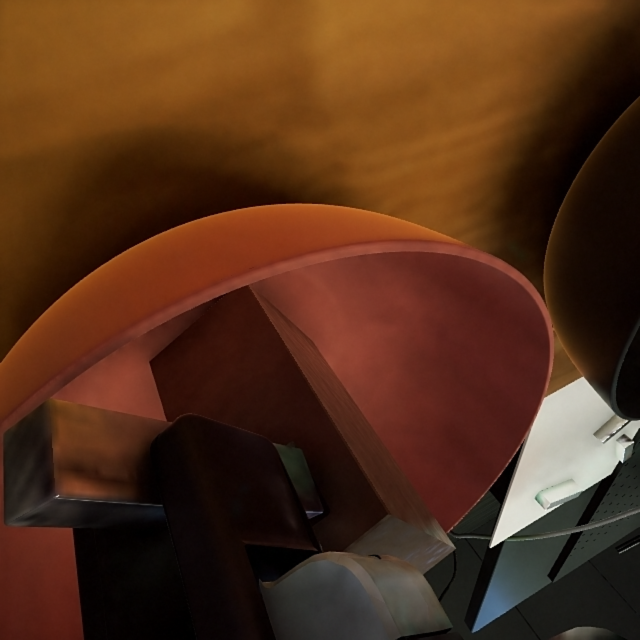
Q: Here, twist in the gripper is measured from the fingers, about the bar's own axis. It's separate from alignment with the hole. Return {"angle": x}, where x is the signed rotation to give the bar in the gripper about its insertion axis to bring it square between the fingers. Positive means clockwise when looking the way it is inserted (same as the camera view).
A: {"angle": -10}

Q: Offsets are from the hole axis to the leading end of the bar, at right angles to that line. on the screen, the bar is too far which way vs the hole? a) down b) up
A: b

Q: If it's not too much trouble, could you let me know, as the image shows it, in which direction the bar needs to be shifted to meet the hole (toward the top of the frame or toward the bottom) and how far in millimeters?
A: Toward the bottom of the frame, 2.0 mm

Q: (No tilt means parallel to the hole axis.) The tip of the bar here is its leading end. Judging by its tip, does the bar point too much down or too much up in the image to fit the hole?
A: up

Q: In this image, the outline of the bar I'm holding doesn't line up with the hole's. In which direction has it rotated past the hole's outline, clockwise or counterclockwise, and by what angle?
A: Clockwise, 12°.

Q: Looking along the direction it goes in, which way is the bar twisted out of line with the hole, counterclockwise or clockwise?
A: It's twisted 12° clockwise out of line.

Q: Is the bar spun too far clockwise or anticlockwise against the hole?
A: clockwise

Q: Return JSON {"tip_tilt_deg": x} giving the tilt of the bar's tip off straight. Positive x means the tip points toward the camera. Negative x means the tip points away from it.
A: {"tip_tilt_deg": -3}

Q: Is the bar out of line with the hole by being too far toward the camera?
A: Yes
